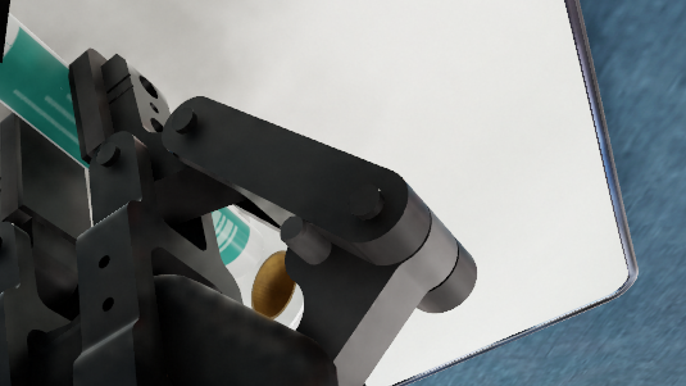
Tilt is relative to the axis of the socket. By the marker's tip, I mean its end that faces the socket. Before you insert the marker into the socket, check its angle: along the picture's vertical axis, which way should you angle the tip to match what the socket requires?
Up
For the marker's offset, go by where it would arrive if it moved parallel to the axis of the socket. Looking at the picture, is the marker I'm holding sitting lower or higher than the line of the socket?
higher
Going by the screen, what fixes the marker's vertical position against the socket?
Bring it lower
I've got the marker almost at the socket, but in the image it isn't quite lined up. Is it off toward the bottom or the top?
top
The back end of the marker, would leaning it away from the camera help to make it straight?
Yes
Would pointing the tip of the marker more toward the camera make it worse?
No
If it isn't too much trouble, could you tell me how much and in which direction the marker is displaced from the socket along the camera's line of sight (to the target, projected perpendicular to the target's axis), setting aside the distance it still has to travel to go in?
5.0 mm away from the camera
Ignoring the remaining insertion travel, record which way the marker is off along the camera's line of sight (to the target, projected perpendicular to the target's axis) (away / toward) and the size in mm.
Away, 5.0 mm
